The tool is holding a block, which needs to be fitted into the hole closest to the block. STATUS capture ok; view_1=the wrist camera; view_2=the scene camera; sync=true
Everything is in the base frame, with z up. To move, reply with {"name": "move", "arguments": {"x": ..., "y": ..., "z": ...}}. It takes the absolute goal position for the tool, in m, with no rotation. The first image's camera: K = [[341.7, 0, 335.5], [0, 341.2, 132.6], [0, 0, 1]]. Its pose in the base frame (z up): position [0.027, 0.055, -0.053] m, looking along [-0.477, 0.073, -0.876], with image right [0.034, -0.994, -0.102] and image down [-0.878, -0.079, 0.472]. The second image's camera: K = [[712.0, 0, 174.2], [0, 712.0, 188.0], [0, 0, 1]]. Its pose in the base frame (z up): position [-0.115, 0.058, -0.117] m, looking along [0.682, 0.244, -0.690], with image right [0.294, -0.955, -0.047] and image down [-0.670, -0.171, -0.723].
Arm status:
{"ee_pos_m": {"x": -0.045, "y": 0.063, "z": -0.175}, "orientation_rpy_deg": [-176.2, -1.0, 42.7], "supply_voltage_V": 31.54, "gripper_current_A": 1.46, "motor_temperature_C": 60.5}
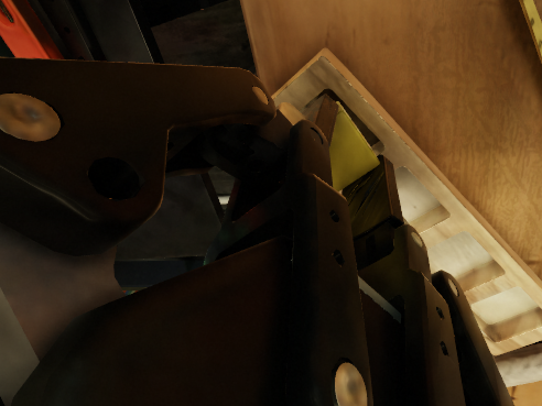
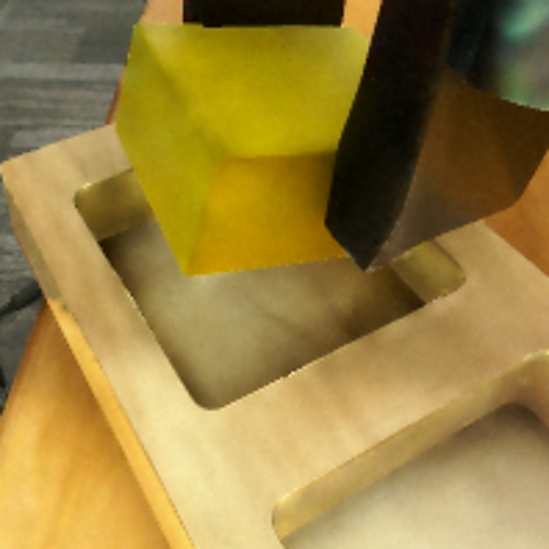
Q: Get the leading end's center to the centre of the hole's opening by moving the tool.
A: {"name": "move", "arguments": {"x": -0.047, "y": 0.063, "z": -0.182}}
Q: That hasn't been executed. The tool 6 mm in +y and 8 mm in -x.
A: {"name": "move", "arguments": {"x": -0.053, "y": 0.069, "z": -0.175}}
